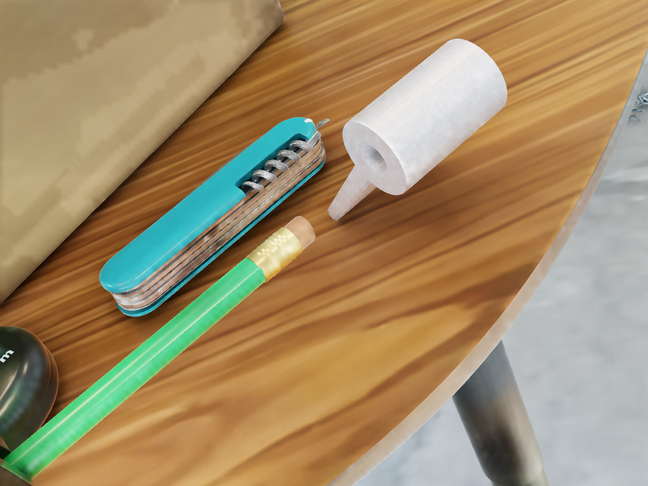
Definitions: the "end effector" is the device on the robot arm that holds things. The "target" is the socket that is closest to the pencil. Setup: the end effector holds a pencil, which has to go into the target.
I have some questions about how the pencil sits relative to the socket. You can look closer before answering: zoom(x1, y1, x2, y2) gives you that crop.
zoom(260, 80, 480, 300)
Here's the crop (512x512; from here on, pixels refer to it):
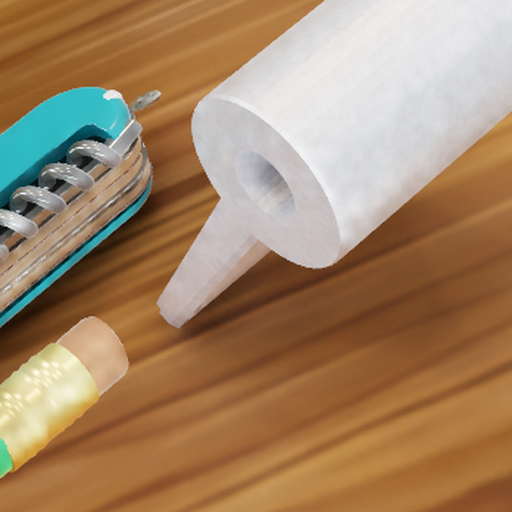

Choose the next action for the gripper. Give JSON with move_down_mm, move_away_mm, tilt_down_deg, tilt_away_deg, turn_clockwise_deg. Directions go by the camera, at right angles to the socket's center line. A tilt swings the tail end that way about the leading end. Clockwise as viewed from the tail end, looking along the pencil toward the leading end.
{"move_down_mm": -2.5, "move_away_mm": -2.7, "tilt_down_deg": 0, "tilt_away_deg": -1, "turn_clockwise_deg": 0}

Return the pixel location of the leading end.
x=112, y=339

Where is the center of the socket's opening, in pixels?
x=264, y=184

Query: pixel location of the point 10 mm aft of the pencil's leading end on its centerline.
x=49, y=392

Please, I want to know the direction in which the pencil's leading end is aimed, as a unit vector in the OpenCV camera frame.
[0.72, -0.62, 0.32]

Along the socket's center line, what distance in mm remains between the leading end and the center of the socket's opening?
26.5 mm

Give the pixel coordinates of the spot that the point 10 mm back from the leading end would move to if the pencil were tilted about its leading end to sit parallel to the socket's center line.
x=49, y=392

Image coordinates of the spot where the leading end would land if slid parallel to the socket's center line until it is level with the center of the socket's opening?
x=270, y=207

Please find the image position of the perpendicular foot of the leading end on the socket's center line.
x=104, y=318

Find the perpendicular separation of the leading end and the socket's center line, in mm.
3.7 mm
